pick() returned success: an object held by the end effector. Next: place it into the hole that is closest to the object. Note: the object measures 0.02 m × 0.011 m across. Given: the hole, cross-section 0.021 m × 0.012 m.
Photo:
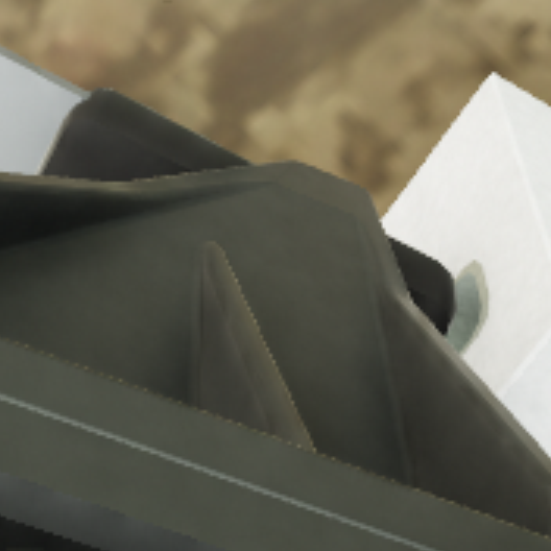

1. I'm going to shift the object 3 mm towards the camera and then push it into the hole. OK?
Not yet. That move goes the wrong way. Tilt the object's tail end 9 degrees towards the camera, pivoting on its leading end. Shift the object 3 mm away from the camera. Then guide it straight in.
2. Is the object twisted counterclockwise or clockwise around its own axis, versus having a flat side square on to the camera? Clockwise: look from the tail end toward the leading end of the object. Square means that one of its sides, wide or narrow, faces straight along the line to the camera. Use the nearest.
Clockwise
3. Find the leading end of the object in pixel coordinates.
(431, 348)
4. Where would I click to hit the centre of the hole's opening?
(433, 347)
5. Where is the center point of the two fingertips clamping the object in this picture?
(284, 249)
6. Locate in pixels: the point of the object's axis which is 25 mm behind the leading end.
(261, 258)
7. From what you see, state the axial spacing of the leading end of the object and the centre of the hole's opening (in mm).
2
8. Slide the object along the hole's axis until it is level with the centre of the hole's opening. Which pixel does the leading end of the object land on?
(442, 354)
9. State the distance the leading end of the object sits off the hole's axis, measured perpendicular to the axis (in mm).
3
